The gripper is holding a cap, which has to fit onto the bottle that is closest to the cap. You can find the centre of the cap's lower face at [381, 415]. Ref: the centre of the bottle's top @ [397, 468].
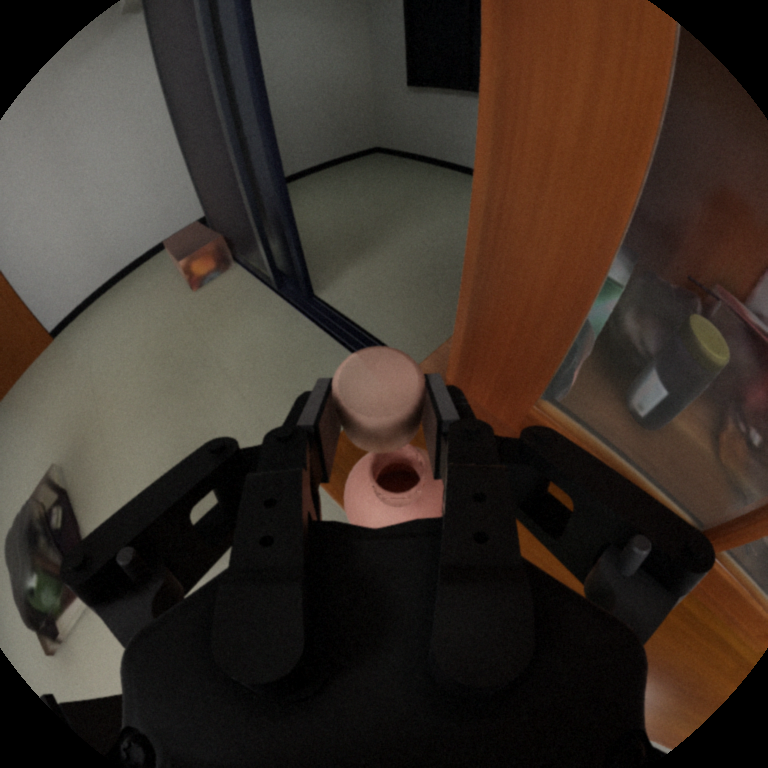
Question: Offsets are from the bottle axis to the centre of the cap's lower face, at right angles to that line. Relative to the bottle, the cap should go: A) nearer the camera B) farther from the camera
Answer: A
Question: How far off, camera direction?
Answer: 11.4 mm too far from the camera.
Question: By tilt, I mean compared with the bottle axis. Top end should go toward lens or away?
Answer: away
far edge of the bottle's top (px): [394, 441]
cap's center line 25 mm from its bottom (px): [378, 384]
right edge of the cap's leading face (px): [421, 411]
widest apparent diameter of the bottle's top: 59 px
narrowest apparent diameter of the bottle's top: 55 px
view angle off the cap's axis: 25.3°
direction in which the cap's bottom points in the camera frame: [0.03, 0.51, 0.86]
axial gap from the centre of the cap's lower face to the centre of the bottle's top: 36.3 mm
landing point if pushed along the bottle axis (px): [385, 448]
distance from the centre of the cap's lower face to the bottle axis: 12.5 mm
